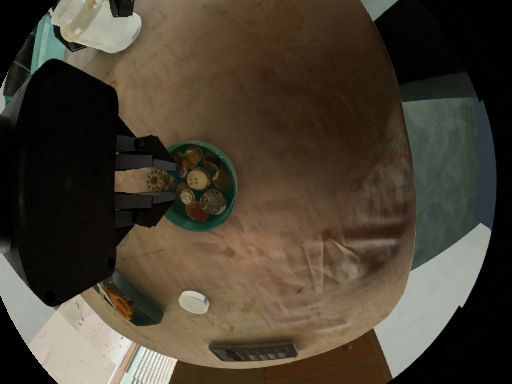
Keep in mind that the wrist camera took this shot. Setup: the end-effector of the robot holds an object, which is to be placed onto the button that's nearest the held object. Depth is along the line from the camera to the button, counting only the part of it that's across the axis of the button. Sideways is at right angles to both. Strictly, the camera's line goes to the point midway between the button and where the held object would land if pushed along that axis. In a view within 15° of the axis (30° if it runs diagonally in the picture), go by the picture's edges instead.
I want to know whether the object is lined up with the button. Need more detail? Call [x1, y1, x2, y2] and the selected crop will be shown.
[130, 130, 230, 230]
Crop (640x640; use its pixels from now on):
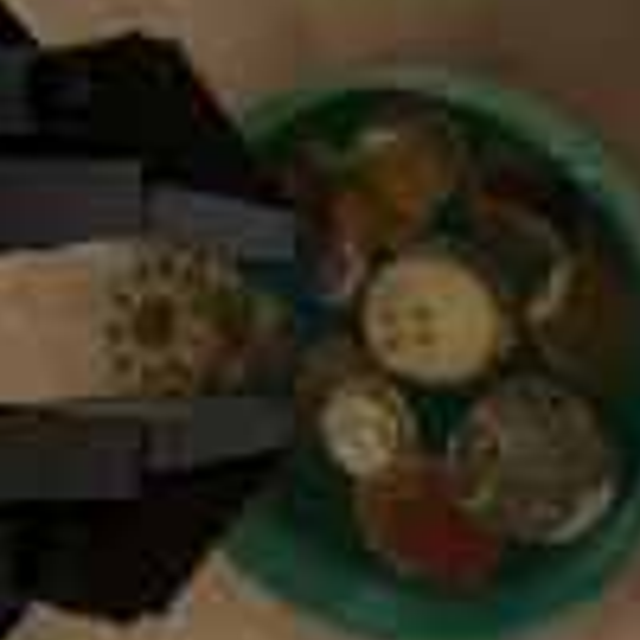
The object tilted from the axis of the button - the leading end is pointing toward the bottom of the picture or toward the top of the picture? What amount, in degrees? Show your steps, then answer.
Leading end at (198, 328)
10 mm back along its center line: (161, 328)
If it were straight, that would be at (163, 347)
The difference has a component of 17.9 px toward the top of the picture
At about 7.21 px/mm, that's 17.9 / 7.21 = 2.5 mm
Its tail end leans asin(2.5 / 10) = 14° that way, so its leading end points toward the bottom of the picture
Answer: 14 degrees down
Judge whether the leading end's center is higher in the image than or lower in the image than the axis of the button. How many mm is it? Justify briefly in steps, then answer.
Leading end at (198, 328), button at (245, 334)
Gap along the axis ≈ 14.1 mm
Pushed straight on, it lands at (242, 303)
Its miss has a component of 27.8 px toward the top of the picture
Scale that way ≈ 6.39 px/mm
Offset = 27.8 / 6.39 = 4.4 mm
Answer: 4.4 mm higher
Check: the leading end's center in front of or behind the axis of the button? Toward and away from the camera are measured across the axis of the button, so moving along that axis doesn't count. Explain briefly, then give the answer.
Leading end at (198, 328), button at (245, 334)
Gap along the axis ≈ 14.1 mm
Pushed straight on, it lands at (242, 303)
Its miss has a component of 12.1 px toward the viewer
Scale that way ≈ 5.33 px/mm
Offset = 12.1 / 5.33 = 2.3 mm
Answer: in front
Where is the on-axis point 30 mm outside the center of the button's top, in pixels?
(145, 395)
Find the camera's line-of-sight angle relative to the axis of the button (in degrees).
33
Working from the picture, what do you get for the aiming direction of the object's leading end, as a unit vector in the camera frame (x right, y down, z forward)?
[0.05, -0.05, 1.00]
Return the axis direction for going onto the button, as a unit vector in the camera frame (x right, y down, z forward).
[0.05, -0.32, 0.95]
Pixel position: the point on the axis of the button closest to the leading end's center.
(201, 360)
